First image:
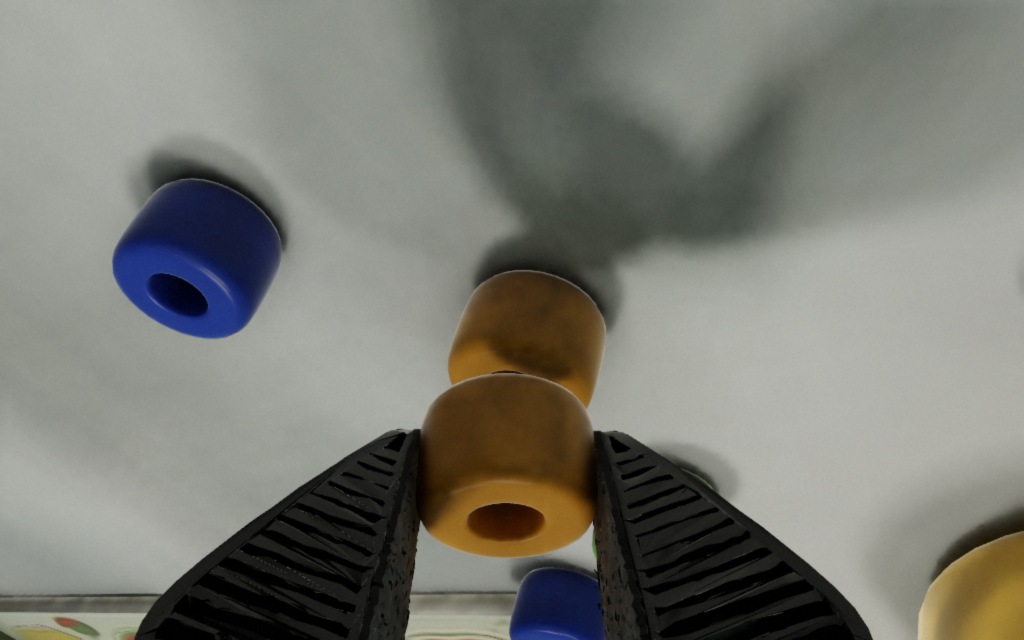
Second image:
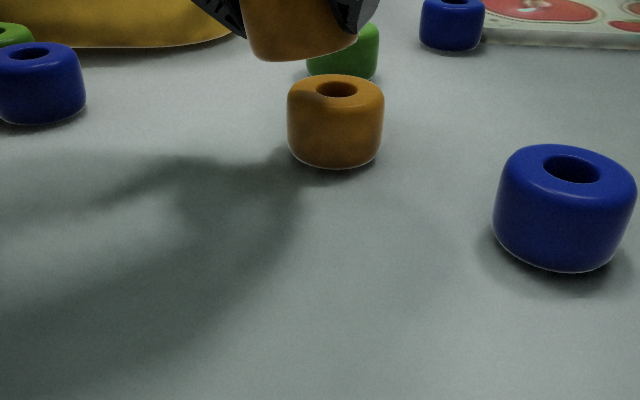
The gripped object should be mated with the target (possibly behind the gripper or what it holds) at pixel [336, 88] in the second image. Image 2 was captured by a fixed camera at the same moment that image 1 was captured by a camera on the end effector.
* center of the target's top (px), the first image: (515, 391)
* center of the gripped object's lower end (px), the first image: (507, 417)
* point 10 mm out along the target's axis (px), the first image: (502, 436)
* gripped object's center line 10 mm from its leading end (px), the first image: (506, 470)
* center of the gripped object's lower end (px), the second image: (307, 50)
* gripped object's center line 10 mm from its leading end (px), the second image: (299, 8)
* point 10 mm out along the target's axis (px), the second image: (337, 53)
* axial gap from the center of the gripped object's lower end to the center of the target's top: 13.6 mm
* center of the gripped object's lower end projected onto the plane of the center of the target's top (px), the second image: (306, 100)
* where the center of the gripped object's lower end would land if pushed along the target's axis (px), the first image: (526, 353)
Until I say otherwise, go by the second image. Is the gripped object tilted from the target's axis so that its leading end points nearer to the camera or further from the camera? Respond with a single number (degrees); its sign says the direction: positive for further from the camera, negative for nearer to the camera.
-7
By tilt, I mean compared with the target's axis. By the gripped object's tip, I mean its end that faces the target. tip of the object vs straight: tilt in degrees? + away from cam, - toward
-7°
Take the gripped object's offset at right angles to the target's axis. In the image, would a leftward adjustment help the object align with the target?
No
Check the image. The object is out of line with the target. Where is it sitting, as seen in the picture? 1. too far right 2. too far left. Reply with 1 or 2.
2
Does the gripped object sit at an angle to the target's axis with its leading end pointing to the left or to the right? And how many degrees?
11° right
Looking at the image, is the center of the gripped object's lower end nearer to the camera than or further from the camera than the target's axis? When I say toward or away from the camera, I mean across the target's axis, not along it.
nearer
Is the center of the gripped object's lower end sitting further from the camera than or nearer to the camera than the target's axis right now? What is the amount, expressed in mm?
9.2 mm nearer
